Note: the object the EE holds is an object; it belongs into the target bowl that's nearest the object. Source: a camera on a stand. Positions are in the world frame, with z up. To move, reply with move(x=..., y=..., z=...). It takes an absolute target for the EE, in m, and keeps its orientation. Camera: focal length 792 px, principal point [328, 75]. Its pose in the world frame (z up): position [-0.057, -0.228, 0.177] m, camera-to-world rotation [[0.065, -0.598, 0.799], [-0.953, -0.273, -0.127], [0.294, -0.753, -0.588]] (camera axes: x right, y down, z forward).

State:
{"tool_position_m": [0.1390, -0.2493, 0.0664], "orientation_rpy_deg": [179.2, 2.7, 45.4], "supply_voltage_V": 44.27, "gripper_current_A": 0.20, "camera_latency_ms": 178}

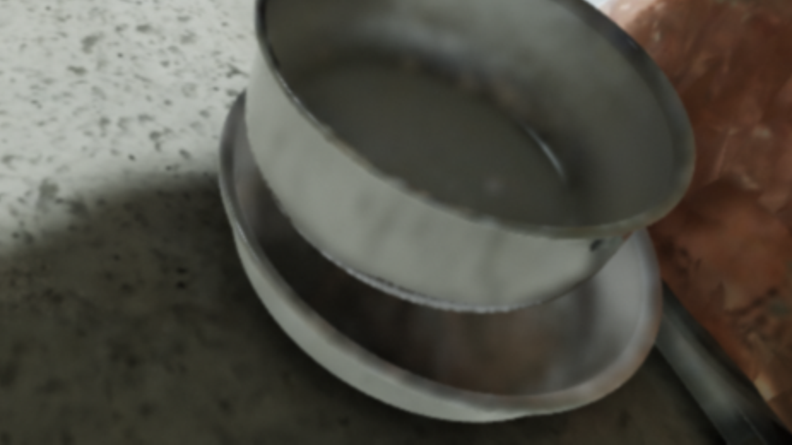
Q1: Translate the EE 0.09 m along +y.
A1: move(x=0.1390, y=-0.1593, z=0.0664)
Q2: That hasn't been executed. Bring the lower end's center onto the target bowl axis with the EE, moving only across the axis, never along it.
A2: move(x=0.1435, y=-0.2612, z=0.0664)
